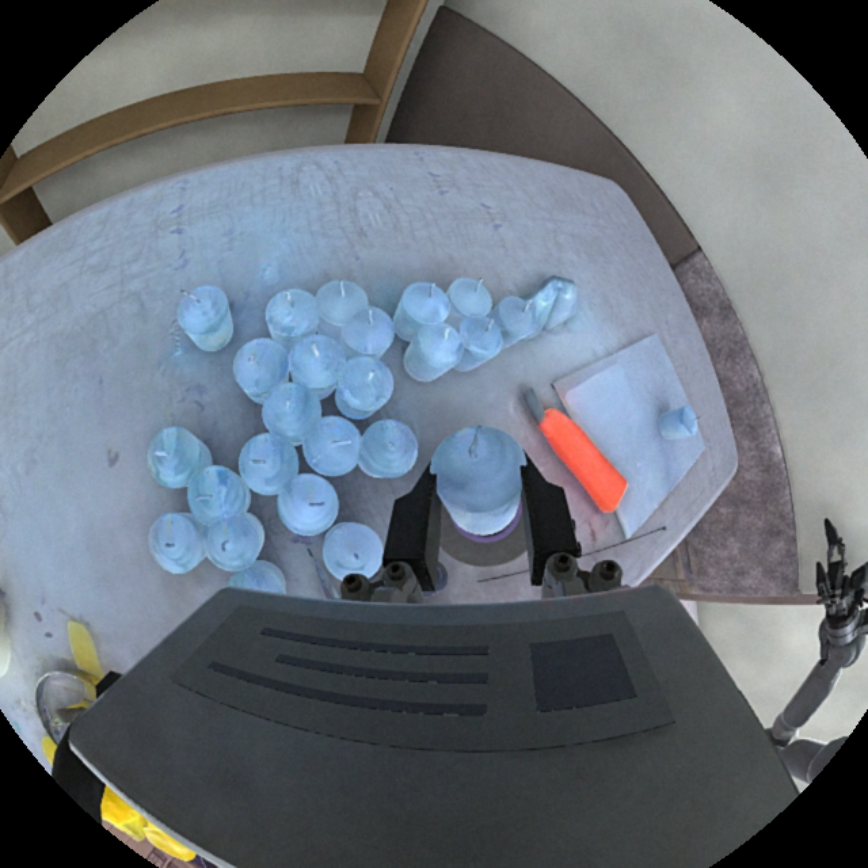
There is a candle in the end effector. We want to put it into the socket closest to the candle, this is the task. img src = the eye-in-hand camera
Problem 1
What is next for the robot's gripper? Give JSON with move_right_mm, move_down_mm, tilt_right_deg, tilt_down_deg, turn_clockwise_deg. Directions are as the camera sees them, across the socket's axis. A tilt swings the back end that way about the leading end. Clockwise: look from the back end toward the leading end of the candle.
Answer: {"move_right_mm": -0.5, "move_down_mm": -2.6, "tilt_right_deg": 0, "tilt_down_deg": 14, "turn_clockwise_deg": 0}
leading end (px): (483, 503)
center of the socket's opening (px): (485, 506)
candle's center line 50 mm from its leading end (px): (476, 453)
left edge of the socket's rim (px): (455, 507)
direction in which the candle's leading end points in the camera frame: [0.18, 0.54, 0.83]
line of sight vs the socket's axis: 7 degrees
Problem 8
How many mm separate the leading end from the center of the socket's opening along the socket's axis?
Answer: Hard to tell when looking along the axis: about 28 to 50 mm. A look from the side would settle it.
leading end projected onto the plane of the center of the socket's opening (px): (486, 510)
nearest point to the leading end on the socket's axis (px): (482, 498)
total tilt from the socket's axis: 14 degrees
